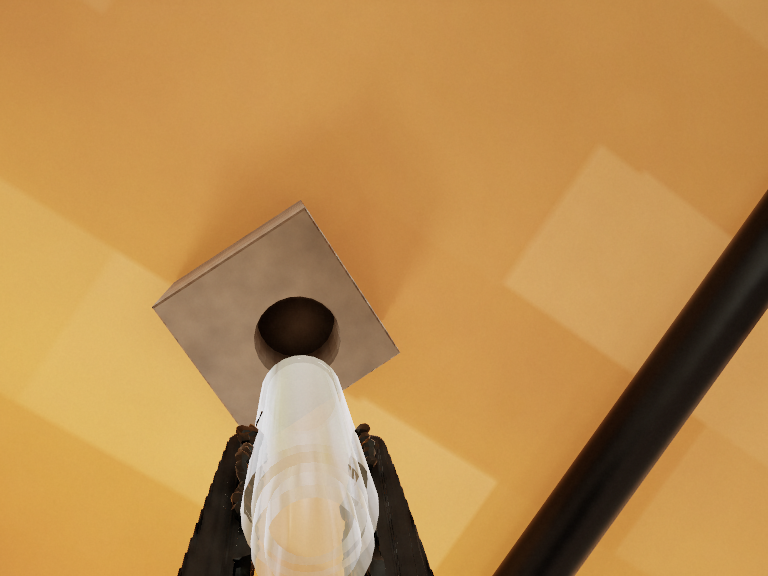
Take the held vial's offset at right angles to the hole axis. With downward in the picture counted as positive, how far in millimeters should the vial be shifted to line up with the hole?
-6.3 mm

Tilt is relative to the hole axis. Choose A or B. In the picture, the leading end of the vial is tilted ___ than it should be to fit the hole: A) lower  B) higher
A

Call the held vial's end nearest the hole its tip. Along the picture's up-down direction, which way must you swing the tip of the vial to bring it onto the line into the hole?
Upward
